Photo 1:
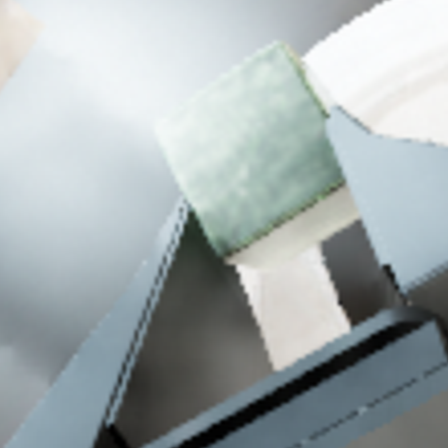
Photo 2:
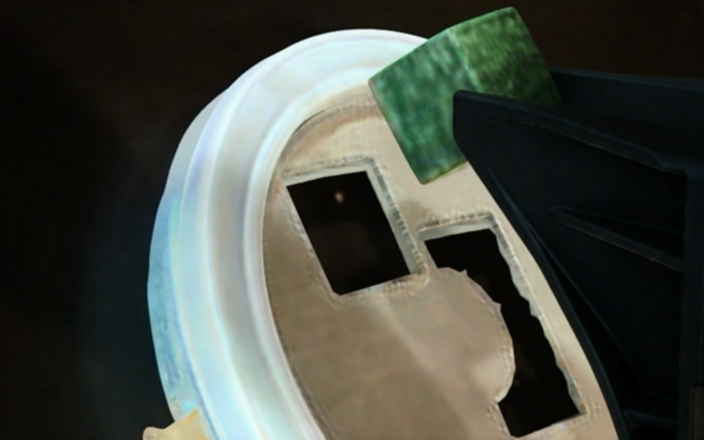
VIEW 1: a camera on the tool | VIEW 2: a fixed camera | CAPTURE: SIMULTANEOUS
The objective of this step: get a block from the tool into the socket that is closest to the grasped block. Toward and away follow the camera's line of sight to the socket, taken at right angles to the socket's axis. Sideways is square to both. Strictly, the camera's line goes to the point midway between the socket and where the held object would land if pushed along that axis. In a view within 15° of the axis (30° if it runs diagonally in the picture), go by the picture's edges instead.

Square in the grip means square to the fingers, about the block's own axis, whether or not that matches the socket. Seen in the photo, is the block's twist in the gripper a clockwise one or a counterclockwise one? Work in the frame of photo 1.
It's a counterclockwise twist.

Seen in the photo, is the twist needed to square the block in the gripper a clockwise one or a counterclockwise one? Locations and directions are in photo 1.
It's a clockwise twist.

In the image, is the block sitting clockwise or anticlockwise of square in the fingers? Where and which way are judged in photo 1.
anticlockwise

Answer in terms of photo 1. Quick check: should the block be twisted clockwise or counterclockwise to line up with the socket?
clockwise

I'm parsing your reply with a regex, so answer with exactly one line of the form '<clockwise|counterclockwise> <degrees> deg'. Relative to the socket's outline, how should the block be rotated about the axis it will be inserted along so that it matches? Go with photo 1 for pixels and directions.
clockwise 6 deg

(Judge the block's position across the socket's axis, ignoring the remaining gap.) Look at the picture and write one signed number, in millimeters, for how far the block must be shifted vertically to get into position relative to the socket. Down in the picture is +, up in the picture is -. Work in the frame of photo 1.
+6.6 mm

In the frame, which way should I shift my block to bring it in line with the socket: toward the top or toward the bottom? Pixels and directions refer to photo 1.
bottom

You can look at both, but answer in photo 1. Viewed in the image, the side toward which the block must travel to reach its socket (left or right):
Right

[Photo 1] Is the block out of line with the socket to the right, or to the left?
left

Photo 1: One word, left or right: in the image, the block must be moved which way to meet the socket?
right

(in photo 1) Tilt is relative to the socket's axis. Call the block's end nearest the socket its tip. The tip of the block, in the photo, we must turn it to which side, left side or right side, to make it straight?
right

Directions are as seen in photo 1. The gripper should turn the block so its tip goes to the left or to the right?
So the tip goes to the right.

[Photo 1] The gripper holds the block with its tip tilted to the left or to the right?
The tip is tilted to the left.

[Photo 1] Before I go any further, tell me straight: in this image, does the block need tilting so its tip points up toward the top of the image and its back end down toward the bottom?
No
